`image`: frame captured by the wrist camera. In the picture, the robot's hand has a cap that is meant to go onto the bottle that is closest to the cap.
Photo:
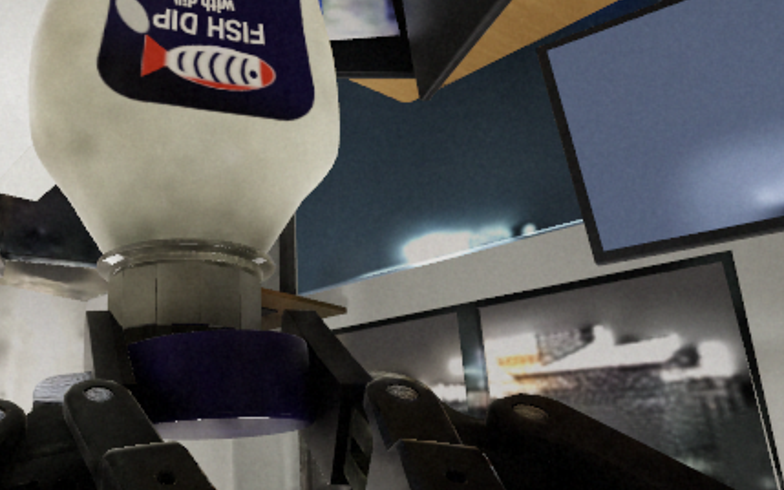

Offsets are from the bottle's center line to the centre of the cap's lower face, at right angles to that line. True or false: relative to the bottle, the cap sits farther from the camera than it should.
False
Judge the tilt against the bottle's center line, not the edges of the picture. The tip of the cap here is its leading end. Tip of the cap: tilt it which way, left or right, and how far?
4.7° to the right
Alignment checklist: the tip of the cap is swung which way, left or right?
left
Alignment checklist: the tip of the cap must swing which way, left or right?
right
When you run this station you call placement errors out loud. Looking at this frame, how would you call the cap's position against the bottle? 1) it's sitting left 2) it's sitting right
2
